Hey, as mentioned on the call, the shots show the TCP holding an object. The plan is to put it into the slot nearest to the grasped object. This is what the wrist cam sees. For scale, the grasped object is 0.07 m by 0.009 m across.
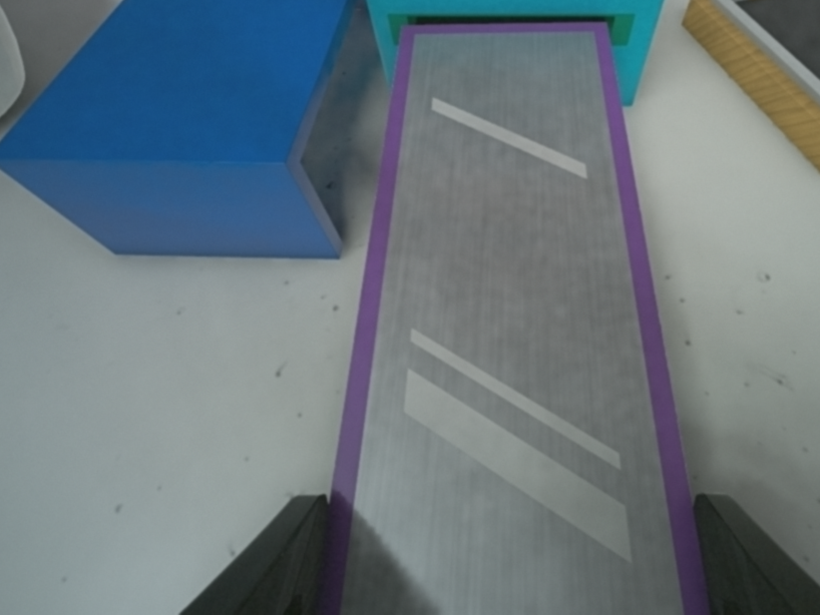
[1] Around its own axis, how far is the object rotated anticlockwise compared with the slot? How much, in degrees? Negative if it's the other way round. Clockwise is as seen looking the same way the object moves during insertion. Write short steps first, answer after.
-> Across its leading end, its midline runs from [404, 35] to [604, 32]
Matched to the slot, that would run from [403, 35] to [604, 33]
So it's rolled about 0°
Answer: 0

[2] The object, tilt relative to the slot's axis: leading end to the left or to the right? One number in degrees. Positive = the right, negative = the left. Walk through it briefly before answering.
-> Leading end at [504, 34]
50 mm back along its center line: [505, 147]
If it were straight, that would be at [503, 137]
The difference has a component of 2.2 px to the right
At about 3.42 px/mm, that's 2.2 / 3.42 = 0.6 mm
Its back end leans asin(0.6 / 50) = 1° that way, so its leading end points to the left
Answer: -1

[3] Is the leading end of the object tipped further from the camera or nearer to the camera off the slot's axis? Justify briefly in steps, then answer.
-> If it were straight, the object would be seen about 33° from end-on
It's seen about 38° from end-on
Its back end leans 38 - 33 = 5° further from the camera, so its leading end points nearer to the camera
Answer: nearer
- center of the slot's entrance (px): [510, 30]
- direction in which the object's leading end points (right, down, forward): [0.00, -0.88, 0.48]
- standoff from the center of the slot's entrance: 2.3 mm
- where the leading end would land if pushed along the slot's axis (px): [504, 30]
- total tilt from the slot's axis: 5 degrees
